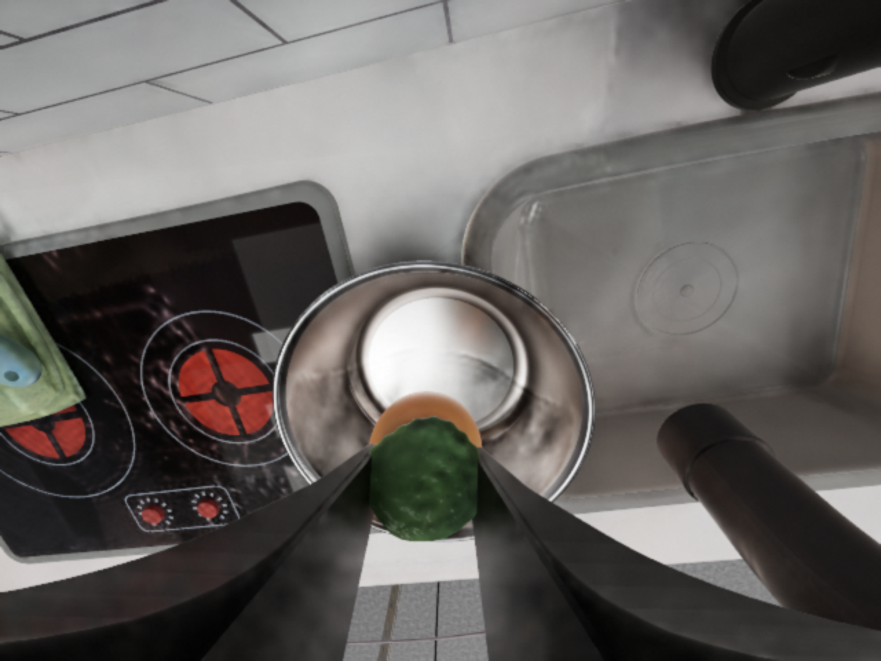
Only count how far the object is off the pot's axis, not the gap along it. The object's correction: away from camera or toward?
Toward the camera.

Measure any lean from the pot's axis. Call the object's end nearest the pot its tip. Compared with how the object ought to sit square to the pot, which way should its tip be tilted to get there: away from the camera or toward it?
Toward it

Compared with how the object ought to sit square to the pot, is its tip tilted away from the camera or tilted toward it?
Away from the camera

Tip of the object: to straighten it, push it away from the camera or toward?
Toward
